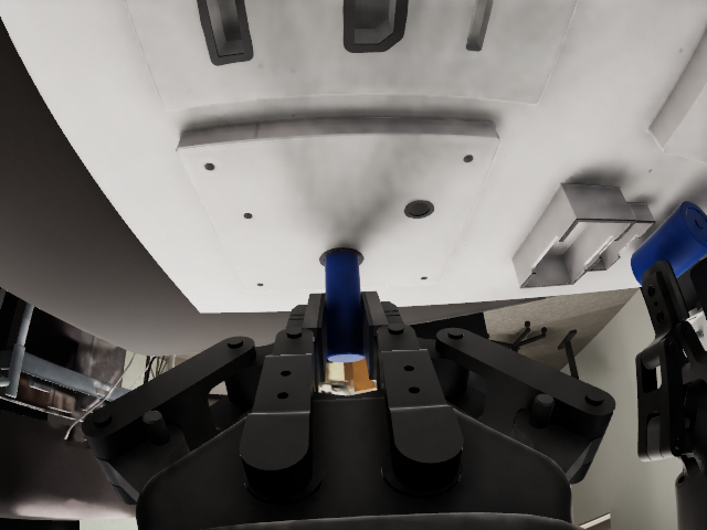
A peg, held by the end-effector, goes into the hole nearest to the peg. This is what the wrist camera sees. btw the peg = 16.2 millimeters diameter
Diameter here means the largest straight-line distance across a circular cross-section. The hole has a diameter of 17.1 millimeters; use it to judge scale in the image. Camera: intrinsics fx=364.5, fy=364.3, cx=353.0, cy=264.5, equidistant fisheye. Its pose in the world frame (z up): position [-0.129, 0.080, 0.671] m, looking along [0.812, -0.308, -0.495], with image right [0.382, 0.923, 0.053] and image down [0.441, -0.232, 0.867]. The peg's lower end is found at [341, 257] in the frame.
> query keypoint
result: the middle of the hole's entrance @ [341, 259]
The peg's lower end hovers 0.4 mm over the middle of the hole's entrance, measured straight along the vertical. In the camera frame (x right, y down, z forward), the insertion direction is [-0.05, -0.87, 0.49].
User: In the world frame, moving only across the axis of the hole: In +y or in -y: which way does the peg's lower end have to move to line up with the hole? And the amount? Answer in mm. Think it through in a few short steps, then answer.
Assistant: Move right ≈ 0.0 mm, along [0.39, 0.92, 0.00]
Move away from the camera ≈ 2.6 mm, along [0.92, -0.39, 0.00]
y: 0.0 × 0.92 + 2.6 × -0.39 = -1.0 mm
=> -y, 1.0 mm
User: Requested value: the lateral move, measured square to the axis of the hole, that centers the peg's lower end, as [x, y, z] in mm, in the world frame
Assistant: [2.4, -1.0, 0.0]
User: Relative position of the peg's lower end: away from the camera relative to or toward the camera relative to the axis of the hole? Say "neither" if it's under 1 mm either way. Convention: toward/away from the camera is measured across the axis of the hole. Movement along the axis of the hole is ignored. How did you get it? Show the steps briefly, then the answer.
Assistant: Leading end at [341, 257], hole at [341, 259]
Gap along the axis ≈ 0.4 mm
Pushed straight in, it lands at [341, 256]
Its miss has a component of 2.8 px toward the camera
Scale that way ≈ 1.06 px/mm
Offset = 2.8 / 1.06 = 2.6 mm
=> toward
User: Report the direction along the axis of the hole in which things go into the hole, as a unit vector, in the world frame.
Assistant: [0.00, 0.00, -1.00]
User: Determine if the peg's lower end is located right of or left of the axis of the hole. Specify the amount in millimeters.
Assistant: 0.0 mm
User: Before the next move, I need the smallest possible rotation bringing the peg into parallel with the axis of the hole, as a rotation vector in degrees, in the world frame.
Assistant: [-1, -2, 0]
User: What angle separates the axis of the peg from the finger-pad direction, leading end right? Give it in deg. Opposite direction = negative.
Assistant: 0
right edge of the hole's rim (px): [359, 259]
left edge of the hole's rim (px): [324, 260]
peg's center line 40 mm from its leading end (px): [345, 338]
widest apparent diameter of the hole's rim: 35 px
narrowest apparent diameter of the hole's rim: 18 px
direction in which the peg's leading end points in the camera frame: [-0.05, -0.88, 0.47]
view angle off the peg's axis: 61°
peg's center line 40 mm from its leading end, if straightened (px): [345, 337]
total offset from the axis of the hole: 2.6 mm
